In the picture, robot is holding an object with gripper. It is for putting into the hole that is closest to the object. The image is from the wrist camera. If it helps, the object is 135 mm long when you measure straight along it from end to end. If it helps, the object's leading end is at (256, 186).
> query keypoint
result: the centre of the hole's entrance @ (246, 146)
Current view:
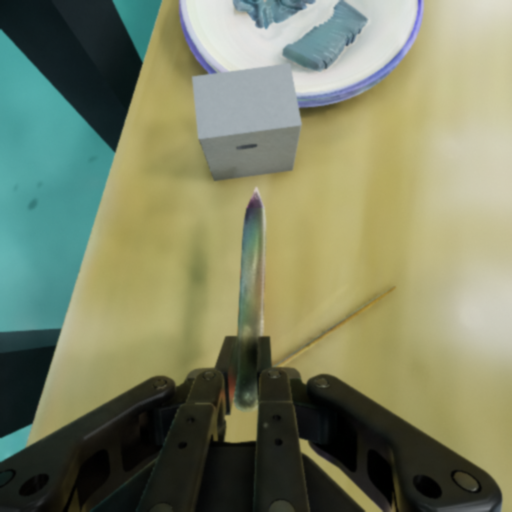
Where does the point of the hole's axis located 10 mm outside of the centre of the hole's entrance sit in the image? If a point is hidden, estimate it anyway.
(248, 159)
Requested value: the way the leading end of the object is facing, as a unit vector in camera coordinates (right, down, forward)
[0.04, -0.97, 0.22]
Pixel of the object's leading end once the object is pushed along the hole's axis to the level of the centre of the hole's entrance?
(250, 142)
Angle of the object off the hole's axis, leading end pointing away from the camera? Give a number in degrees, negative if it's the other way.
+1
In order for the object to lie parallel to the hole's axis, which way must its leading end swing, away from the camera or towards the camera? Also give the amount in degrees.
1° towards
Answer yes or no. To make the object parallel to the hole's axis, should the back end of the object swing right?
Yes
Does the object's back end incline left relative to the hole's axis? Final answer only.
Yes
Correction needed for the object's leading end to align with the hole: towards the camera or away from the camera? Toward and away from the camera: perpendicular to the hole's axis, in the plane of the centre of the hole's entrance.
Away
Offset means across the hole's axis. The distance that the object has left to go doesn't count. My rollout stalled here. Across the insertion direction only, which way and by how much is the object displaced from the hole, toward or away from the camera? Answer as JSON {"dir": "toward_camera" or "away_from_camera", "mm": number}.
{"dir": "toward_camera", "mm": 4.1}
